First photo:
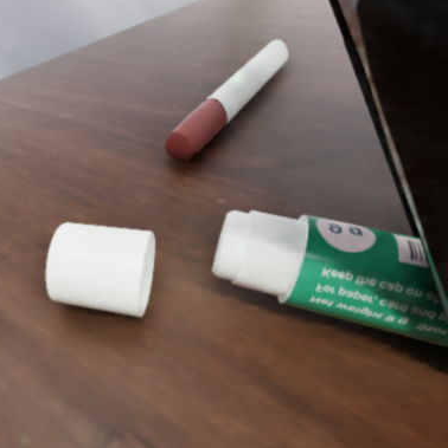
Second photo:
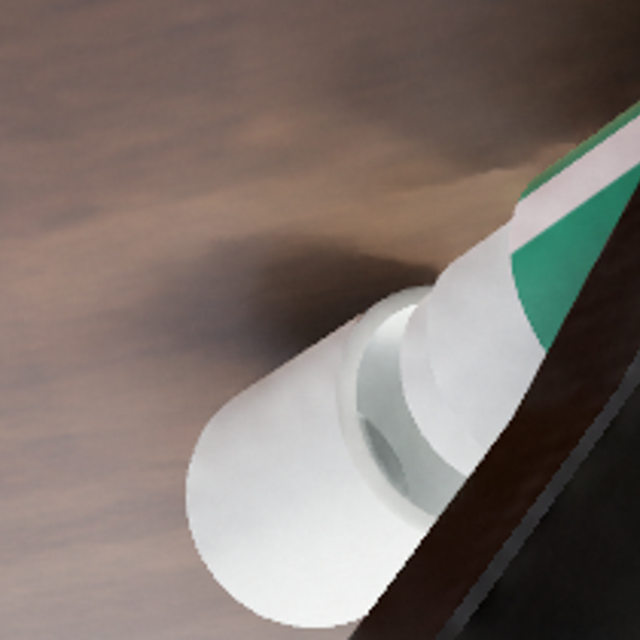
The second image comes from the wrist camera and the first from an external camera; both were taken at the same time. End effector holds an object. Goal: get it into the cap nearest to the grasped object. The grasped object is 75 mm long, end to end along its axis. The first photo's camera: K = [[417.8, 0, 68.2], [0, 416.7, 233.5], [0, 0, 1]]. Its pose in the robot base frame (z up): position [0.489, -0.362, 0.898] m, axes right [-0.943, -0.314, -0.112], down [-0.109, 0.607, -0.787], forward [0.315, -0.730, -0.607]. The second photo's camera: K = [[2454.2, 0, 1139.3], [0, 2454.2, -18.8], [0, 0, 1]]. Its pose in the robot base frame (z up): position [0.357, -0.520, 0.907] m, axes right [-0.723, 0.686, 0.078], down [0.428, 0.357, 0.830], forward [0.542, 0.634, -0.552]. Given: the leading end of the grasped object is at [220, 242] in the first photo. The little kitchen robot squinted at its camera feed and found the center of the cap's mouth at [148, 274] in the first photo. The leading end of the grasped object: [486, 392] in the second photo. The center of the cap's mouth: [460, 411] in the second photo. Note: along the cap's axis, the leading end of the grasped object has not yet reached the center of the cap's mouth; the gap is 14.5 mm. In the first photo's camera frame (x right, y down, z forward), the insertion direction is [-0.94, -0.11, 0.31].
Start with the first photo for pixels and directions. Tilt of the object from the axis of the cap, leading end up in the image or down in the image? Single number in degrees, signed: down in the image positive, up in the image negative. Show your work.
Leading end at [220, 242]
30 mm back along its center line: [375, 278]
If it were straight, that would be at [381, 260]
The difference has a component of 18.5 px down in the image
At about 5.04 px/mm, that's 18.5 / 5.04 = 3.7 mm
Its tail end leans asin(3.7 / 30) = 7° that way, so its leading end points up in the image
Answer: -7
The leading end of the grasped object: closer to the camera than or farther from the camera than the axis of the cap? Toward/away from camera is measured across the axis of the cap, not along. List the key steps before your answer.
The first photo: leading end at [220, 242], cap at [148, 274]
The second photo: leading end at [486, 392], cap at [460, 411]
Let g be the gap along the axis, d the offset away from the first photo's camera, and s the offset downward in the first photo
s ≈ -9.1 mm
In the first photo it looks 14.5 mm out along the axis: 0.99 g + 0.12 d + 0.01 s = 14.5
In the second photo it looks -0.2 mm across the axis (down is positive): -0.99 d - 0.14 s = -0.2
Solving: g = 14.6 mm, d = 1.5 mm
Answer: farther
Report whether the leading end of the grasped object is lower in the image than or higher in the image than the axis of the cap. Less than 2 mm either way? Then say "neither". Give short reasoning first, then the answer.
Leading end at [220, 242], cap at [148, 274]
Gap along the axis ≈ 14.5 mm
Pushed straight in, it lands at [153, 234]
Its miss has a component of 39.7 px up in the image
Scale that way ≈ 4.37 px/mm
Offset = 39.7 / 4.37 = 9.1 mm
Answer: higher
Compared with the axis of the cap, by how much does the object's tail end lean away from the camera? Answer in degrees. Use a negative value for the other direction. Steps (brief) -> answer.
If it were straight, the object would be seen about 92° from end-on
It's seen about 93° from end-on
Its tail end leans 93 - 92 = 1° farther from the camera, so its leading end points closer to the camera
Answer: 1
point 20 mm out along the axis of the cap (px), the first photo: [242, 287]
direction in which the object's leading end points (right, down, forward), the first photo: [-0.93, -0.24, 0.29]
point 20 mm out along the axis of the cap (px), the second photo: [630, 311]
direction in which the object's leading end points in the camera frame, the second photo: [-0.75, 0.50, 0.44]
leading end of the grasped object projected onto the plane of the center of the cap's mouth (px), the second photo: [364, 464]
